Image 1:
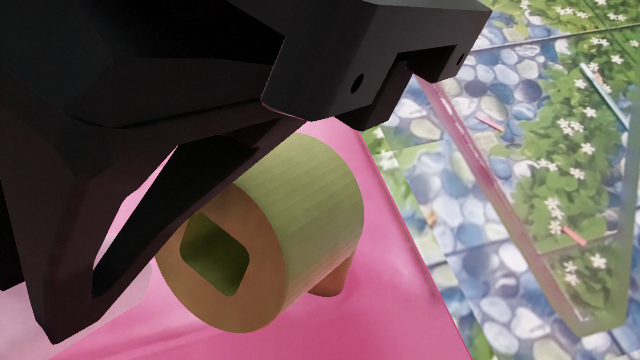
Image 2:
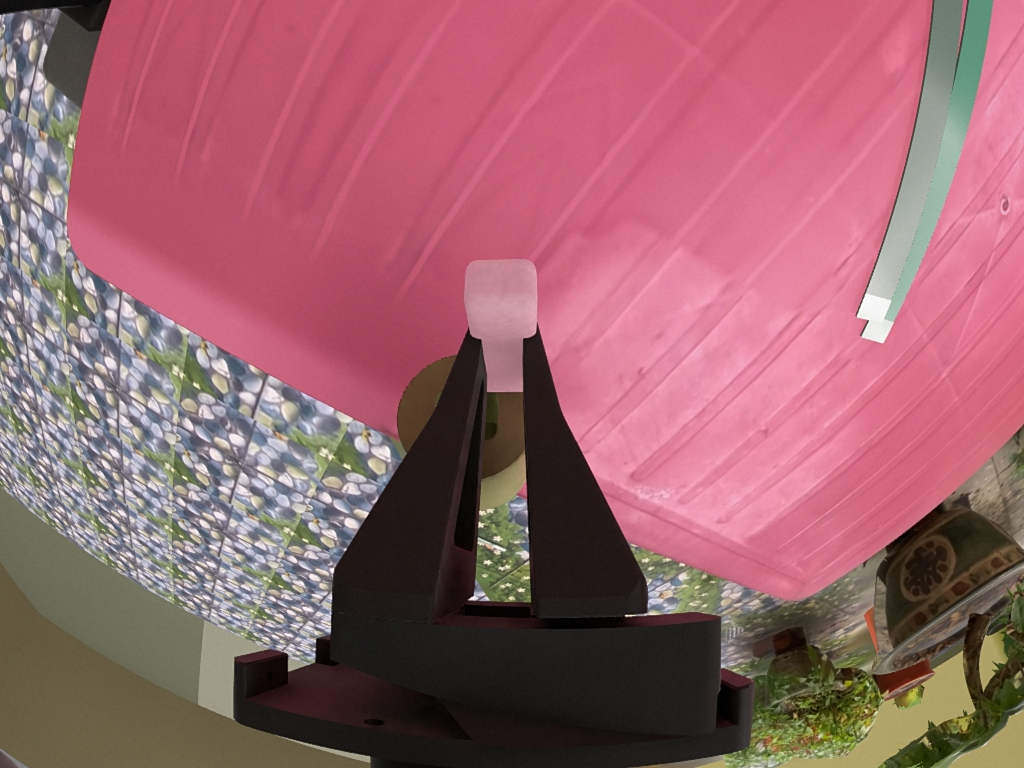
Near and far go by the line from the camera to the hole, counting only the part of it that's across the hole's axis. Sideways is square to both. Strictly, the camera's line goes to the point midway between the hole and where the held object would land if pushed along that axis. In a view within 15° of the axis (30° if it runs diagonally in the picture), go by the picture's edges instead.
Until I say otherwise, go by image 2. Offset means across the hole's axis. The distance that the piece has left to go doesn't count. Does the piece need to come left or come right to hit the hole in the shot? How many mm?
Left, 15 mm
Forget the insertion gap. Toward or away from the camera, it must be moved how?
Toward the camera
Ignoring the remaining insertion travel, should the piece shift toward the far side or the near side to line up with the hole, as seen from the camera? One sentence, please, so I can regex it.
It should shift toward the near side.
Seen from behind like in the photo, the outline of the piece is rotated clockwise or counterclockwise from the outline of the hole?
counterclockwise
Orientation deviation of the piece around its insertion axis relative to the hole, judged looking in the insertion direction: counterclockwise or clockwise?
counterclockwise
